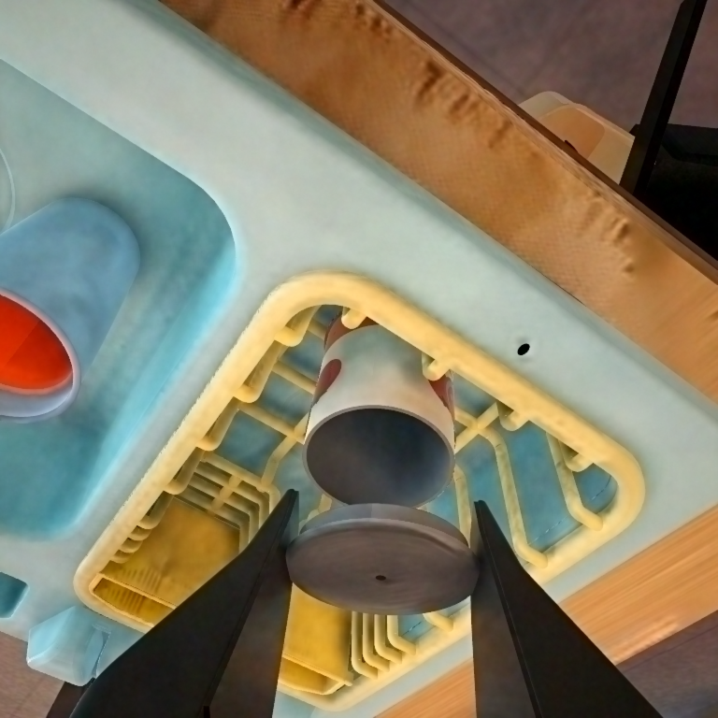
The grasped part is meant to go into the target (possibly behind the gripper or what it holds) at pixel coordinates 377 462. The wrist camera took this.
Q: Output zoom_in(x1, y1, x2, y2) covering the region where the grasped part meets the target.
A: zoom_in(200, 280, 610, 690)
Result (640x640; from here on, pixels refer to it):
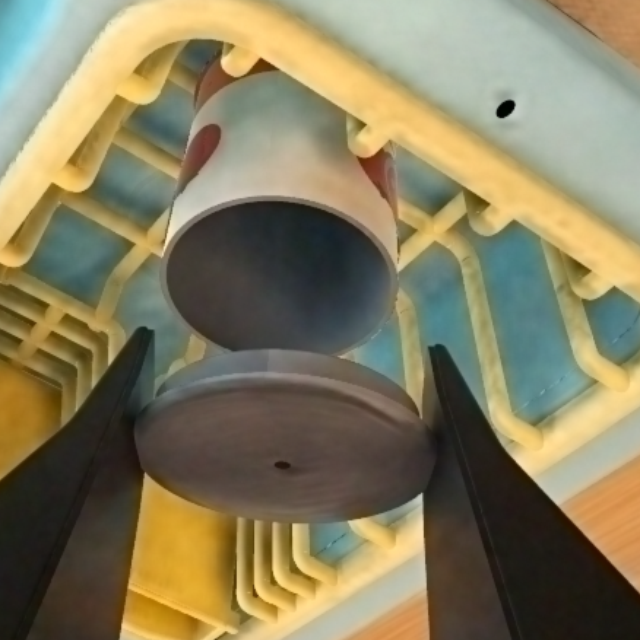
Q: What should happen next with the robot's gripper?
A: Tilt the grasped part's back end 10° nearer to the camera, pivoting on its leading end. Shift the grasped part 3.0 mm to the left and 6.8 mm further from the camera. Then guide it straight in.
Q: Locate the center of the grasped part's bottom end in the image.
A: (285, 418)
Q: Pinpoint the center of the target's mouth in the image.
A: (277, 284)
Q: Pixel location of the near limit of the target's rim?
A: (283, 198)
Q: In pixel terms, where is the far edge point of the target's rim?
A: (272, 360)
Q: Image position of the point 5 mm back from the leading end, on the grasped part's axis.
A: (284, 448)
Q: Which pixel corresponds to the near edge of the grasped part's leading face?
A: (292, 348)
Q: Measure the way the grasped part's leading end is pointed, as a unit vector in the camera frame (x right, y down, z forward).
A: [0.08, -0.73, 0.68]
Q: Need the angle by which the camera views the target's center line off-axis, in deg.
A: 45°
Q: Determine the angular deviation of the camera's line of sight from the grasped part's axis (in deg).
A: 62°
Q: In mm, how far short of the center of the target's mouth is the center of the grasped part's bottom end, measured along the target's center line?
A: 35.4 mm
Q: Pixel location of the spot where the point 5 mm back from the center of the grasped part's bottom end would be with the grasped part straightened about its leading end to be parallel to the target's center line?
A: (284, 445)
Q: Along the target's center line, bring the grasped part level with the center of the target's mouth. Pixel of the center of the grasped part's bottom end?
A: (296, 259)
